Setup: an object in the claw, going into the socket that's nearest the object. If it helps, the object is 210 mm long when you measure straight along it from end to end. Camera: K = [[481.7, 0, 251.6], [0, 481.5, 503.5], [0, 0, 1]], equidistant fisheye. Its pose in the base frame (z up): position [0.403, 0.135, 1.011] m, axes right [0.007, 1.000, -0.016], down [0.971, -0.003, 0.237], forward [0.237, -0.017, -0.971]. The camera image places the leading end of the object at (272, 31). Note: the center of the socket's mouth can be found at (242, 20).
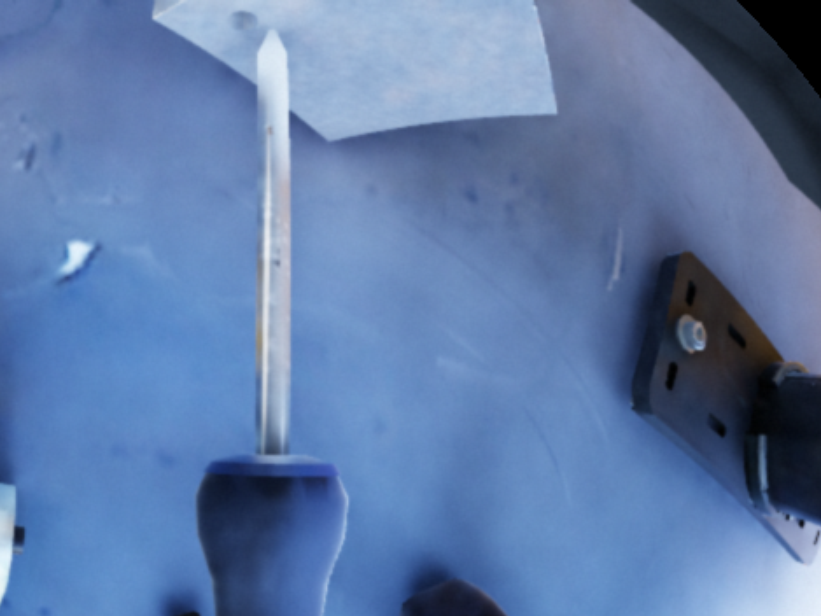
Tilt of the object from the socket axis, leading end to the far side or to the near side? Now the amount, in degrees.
6° to the far side

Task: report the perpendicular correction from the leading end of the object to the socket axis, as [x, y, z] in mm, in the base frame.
[-0.1, -6.3, 3.5]

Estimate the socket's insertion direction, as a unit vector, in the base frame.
[-1.00, 0.01, 0.00]

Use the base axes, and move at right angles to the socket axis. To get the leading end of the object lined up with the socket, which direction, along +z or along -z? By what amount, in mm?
3 mm +z

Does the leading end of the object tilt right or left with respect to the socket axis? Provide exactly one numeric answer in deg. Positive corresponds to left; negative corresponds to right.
0

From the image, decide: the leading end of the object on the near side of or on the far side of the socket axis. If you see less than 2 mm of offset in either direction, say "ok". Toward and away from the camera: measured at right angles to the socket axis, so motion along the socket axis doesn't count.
Far side

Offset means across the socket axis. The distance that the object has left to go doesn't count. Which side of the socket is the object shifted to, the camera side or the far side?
The far side, 3 mm.

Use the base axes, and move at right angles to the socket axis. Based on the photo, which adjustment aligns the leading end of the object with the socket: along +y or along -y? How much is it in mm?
6 mm -y

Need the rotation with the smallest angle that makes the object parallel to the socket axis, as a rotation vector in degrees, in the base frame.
[0, 6, 0]

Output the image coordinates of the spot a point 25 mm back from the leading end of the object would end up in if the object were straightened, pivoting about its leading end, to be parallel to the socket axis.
(273, 115)

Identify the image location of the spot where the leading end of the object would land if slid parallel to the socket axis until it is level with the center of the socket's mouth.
(272, 30)

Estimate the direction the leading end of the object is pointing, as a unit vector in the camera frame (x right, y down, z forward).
[0.01, -0.99, -0.13]

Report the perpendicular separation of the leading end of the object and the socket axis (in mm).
7
